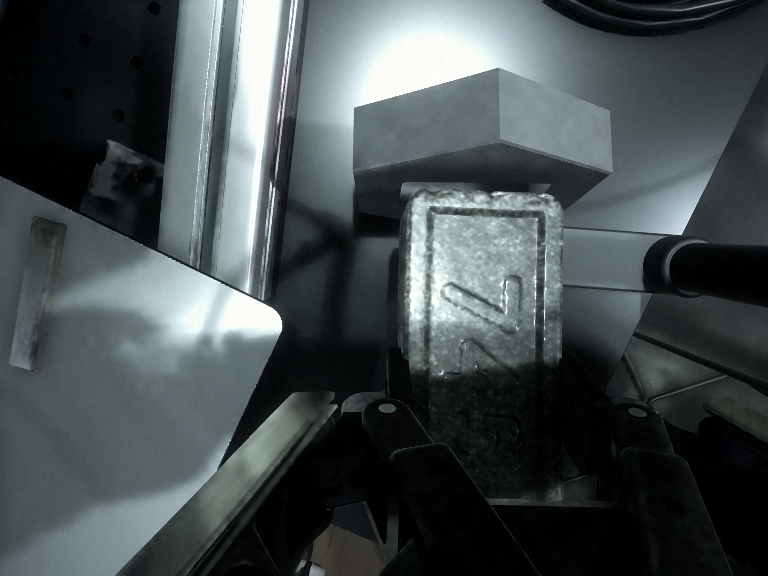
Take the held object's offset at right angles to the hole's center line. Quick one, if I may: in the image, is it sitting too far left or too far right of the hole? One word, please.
right
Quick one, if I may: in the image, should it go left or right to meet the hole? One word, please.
left
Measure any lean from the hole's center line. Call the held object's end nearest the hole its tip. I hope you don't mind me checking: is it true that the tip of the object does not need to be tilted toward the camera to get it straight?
Yes
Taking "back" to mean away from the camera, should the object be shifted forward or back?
back
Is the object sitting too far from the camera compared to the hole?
No
